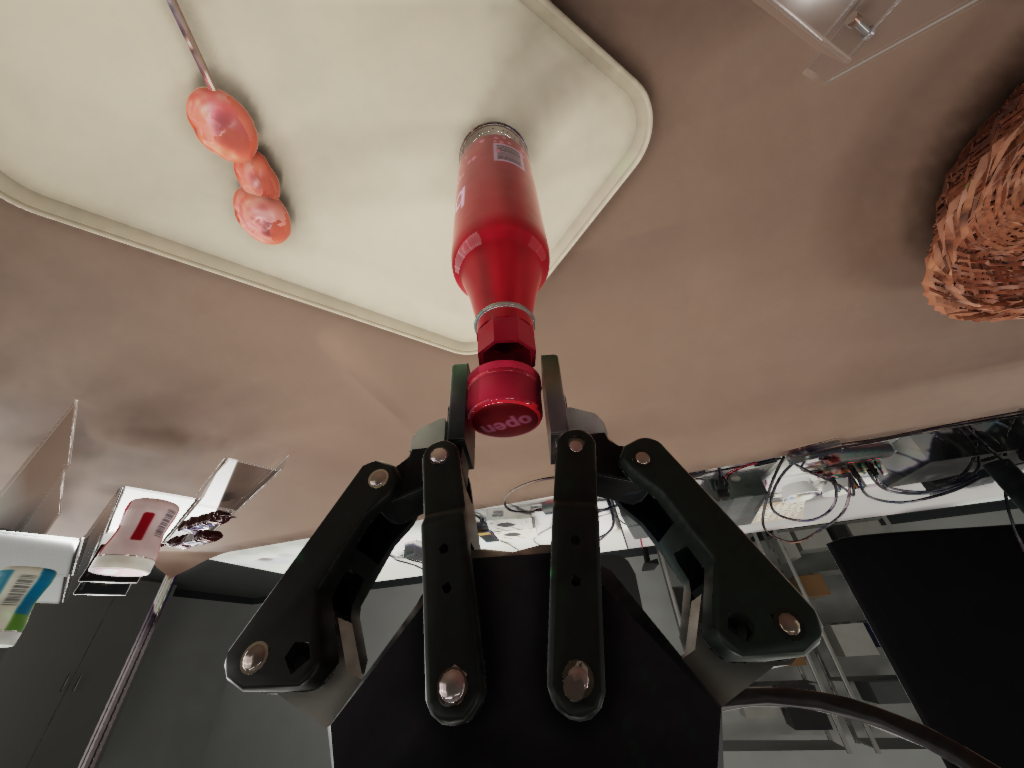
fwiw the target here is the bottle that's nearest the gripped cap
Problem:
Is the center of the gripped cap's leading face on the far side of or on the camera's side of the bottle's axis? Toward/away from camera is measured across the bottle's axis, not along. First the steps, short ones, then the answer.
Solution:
Leading end at (503, 383), bottle at (507, 359)
Gap along the axis ≈ 7.1 mm
Pushed straight on, it lands at (503, 369)
Its miss has a component of 9.6 px away from the camera
Scale that way ≈ 1.6 px/mm
Offset = 9.6 / 1.6 = 6.0 mm
Answer: far side
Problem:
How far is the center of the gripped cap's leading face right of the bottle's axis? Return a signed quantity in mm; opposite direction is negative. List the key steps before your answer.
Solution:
Leading end at (503, 383), bottle at (507, 359)
Gap along the axis ≈ 7.1 mm
Pushed straight on, it lands at (503, 369)
Its miss has a component of 4.8 px left
Scale that way ≈ 2.5 px/mm
Offset = 4.8 / 2.5 = 1.9 mm
Answer: -1.9
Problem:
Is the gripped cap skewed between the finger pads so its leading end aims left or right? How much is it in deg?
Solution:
0°
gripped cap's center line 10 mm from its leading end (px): (504, 404)
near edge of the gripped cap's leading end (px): (502, 359)
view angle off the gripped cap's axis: 53°
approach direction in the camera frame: [-0.06, -0.80, 0.60]
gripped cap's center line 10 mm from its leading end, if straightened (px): (505, 404)
